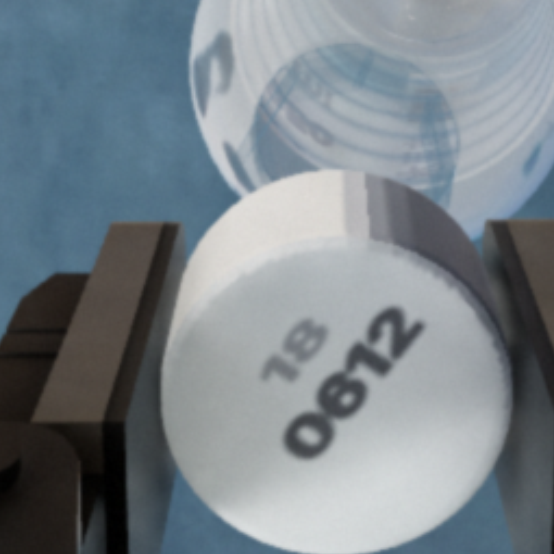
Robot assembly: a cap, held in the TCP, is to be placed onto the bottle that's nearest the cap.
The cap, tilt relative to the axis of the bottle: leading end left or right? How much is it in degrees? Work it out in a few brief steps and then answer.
Leading end at (335, 311)
10 mm back along its center line: (336, 368)
If it were straight, that would be at (318, 367)
The difference has a component of 17.0 px right
At about 11.19 px/mm, that's 17.0 / 11.19 = 1.5 mm
Its rear end leans asin(1.5 / 10) = 9° that way, so its leading end points left
=> 9 deg left
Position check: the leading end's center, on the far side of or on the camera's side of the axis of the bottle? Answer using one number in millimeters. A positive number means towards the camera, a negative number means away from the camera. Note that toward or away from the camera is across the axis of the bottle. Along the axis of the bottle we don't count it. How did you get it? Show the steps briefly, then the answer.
Leading end at (335, 311), bottle at (339, 185)
Gap along the axis ≈ 21.4 mm
Pushed straight on, it lands at (363, 218)
Its miss has a component of 23.0 px away from the camera
Scale that way ≈ 8.14 px/mm
Offset = 23.0 / 8.14 = 2.8 mm
=> -2.8
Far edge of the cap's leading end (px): (291, 447)
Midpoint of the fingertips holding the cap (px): (335, 342)
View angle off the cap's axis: 29 deg
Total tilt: 9 deg
